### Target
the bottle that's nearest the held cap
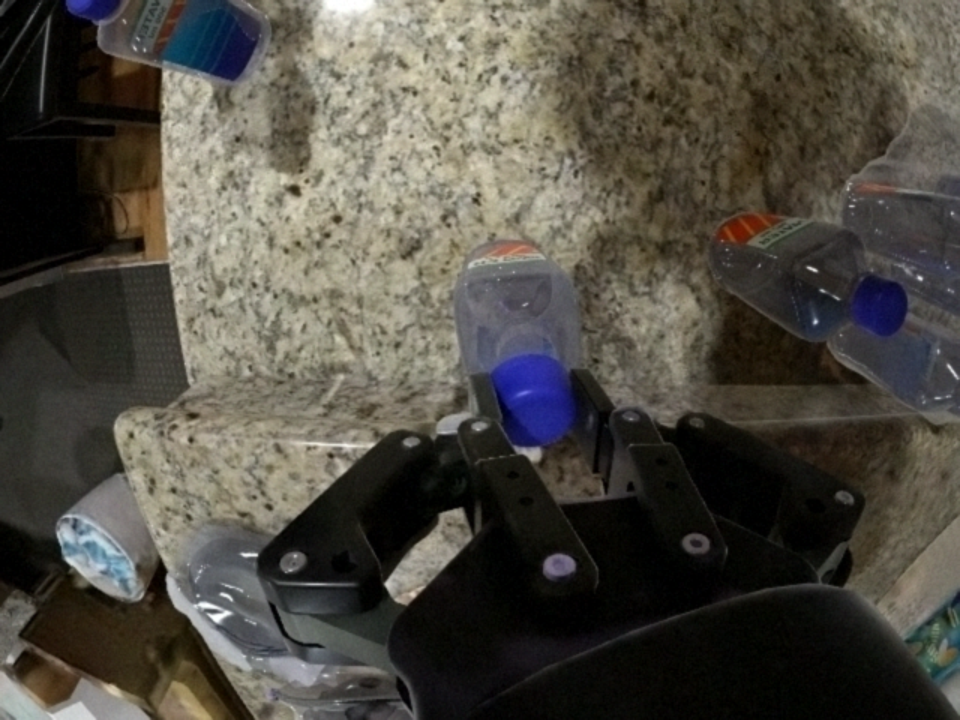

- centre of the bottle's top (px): (528, 362)
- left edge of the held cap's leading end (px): (485, 394)
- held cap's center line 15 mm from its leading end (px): (533, 416)
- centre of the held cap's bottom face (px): (527, 385)
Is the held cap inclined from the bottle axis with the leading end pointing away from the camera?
no
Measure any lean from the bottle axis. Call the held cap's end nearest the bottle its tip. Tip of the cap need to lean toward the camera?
No
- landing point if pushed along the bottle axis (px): (521, 358)
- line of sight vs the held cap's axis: 45 degrees
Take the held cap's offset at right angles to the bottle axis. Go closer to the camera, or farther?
Farther.
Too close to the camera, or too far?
Too close.
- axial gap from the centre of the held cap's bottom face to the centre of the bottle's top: 28.1 mm
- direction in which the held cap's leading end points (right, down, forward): [-0.08, -0.66, 0.75]
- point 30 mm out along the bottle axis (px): (534, 393)
